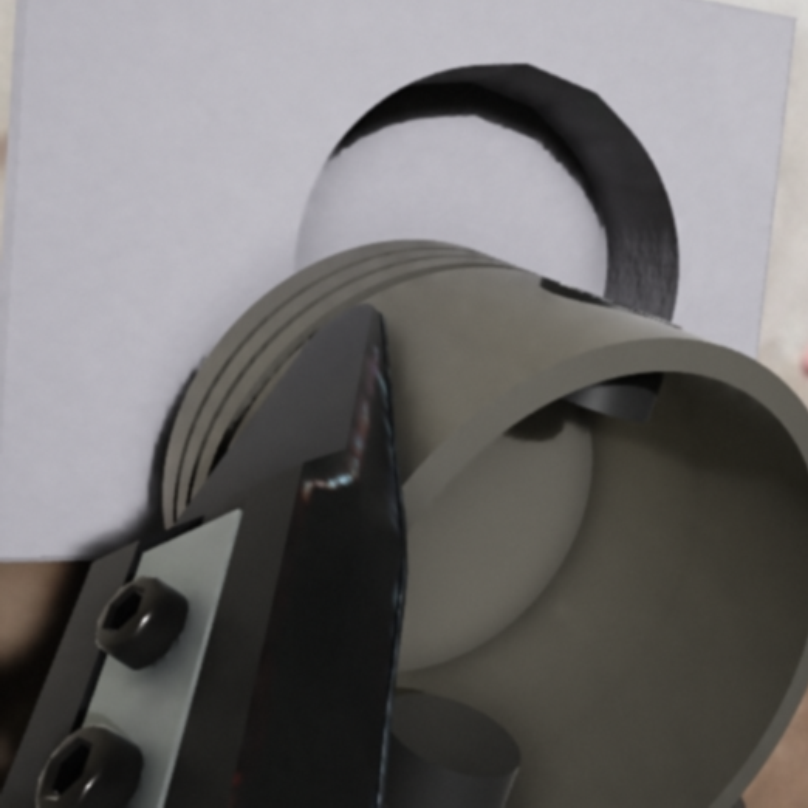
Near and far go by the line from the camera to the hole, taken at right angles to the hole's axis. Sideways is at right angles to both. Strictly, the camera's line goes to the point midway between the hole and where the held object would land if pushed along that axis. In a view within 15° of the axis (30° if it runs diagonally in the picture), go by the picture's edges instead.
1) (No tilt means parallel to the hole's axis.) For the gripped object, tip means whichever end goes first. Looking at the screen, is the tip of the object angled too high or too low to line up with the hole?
Too high
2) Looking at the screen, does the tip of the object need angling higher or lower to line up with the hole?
Lower
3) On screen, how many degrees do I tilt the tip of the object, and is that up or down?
3°, down
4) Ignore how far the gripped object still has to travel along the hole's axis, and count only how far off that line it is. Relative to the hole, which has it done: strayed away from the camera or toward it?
toward
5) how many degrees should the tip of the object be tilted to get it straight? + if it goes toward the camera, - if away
-12°
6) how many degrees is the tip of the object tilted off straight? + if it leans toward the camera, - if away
+12°
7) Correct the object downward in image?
No
